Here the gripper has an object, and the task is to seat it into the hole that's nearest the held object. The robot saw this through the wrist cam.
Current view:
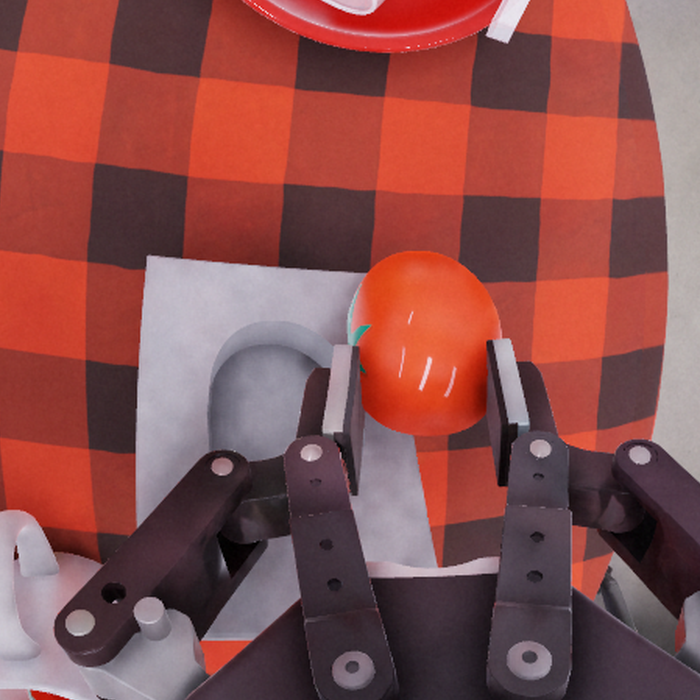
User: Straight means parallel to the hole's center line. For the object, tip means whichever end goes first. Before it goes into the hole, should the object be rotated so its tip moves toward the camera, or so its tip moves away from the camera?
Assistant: It should be rotated so its tip moves away from the camera.
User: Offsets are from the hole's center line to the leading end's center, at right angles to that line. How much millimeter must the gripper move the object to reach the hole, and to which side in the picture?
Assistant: 25.2 mm to the left
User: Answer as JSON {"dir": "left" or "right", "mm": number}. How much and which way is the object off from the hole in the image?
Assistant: {"dir": "right", "mm": 25.2}
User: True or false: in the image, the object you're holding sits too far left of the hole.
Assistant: False
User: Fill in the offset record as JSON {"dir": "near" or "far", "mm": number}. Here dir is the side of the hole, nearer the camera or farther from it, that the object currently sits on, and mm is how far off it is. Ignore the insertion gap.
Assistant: {"dir": "far", "mm": 31.3}
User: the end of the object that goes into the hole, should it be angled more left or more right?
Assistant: left
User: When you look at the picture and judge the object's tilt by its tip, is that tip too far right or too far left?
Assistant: The tip is too far right.
